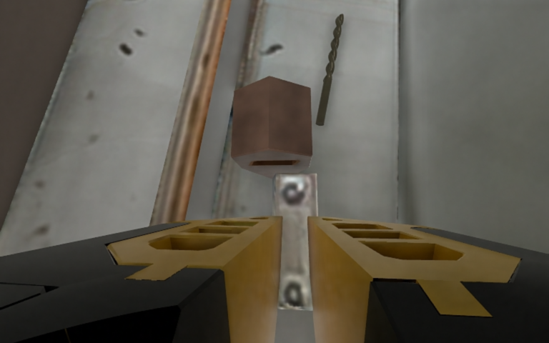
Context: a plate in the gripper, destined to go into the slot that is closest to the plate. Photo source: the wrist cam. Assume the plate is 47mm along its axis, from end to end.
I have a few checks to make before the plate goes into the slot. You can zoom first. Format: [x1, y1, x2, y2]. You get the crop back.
[170, 63, 450, 343]
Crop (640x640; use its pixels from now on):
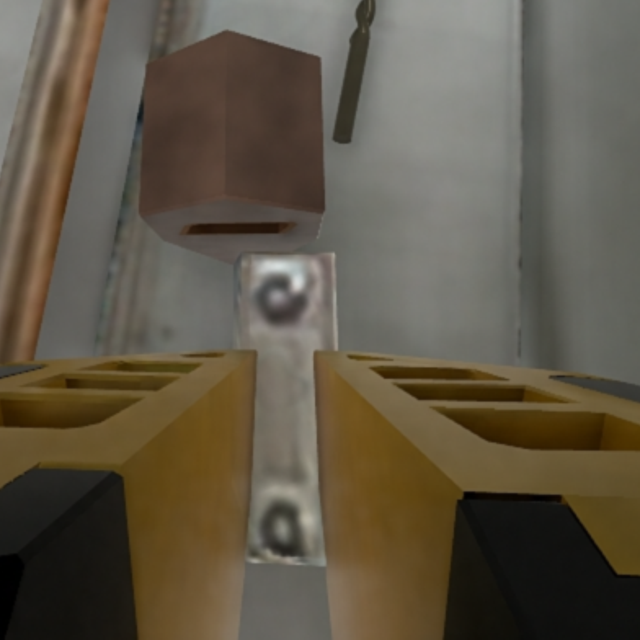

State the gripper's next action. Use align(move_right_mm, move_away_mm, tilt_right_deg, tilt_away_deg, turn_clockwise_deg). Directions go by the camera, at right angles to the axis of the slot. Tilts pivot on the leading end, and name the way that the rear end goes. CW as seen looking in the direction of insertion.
align(-8.0, 3.5, 0, 1, 0)

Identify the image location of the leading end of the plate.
(282, 252)

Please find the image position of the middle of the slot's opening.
(235, 228)

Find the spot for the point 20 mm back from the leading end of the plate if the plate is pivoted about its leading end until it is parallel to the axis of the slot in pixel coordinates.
(284, 378)

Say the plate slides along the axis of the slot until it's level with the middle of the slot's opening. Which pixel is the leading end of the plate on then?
(282, 223)
